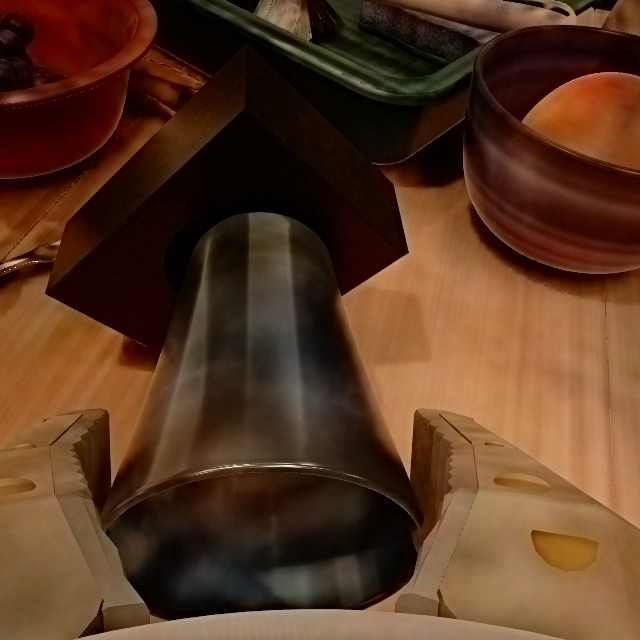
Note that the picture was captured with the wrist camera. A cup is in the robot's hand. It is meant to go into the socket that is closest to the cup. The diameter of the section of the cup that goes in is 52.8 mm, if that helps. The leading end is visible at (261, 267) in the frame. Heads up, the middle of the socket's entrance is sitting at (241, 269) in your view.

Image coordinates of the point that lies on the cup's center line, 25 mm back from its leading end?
(261, 316)
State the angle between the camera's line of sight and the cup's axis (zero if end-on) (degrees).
38
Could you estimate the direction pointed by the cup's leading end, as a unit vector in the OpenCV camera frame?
[-0.06, -0.68, 0.73]
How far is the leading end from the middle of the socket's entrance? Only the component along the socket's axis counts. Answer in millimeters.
4 mm
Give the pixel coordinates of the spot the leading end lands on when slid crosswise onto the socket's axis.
(241, 278)
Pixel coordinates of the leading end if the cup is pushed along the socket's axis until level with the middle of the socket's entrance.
(261, 258)
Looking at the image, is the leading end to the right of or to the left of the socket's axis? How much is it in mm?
7 mm right
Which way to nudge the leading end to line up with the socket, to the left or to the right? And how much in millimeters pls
7 mm left
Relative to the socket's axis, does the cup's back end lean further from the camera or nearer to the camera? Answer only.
Nearer
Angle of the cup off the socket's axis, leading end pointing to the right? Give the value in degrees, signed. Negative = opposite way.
0
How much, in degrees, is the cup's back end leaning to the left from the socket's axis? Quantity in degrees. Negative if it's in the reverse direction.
0
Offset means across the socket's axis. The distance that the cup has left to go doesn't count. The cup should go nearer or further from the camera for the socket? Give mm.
Further, 5 mm.
